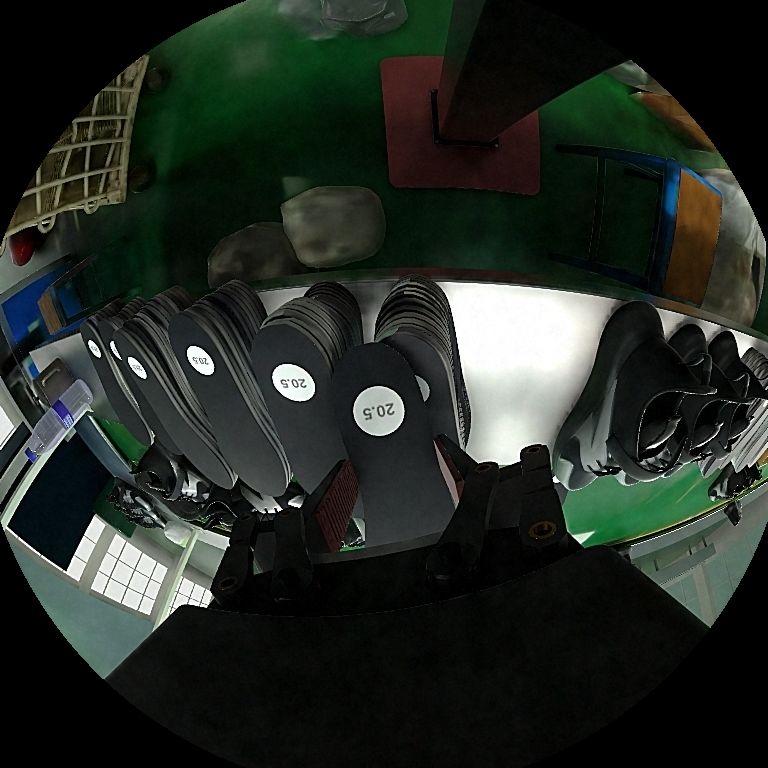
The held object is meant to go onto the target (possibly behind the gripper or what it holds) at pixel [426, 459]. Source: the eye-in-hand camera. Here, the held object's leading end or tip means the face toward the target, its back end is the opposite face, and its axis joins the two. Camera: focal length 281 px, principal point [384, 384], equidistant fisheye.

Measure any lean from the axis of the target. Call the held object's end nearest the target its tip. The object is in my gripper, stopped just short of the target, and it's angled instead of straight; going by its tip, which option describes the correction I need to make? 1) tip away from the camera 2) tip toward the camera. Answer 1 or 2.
2
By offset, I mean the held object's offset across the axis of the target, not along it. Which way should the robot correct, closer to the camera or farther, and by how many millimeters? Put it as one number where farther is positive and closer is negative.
+7.3 mm
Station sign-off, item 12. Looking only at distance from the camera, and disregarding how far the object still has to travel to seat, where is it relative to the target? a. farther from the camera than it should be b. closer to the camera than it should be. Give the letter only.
b
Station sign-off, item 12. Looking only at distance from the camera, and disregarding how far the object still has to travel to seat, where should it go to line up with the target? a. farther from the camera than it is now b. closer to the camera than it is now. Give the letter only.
a
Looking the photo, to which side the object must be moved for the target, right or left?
Right
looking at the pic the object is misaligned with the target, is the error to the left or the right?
to the left
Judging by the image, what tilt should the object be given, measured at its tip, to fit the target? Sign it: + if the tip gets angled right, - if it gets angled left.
7°
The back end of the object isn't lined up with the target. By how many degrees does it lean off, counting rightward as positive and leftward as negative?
+7°
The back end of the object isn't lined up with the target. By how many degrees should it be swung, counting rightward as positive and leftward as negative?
-7°
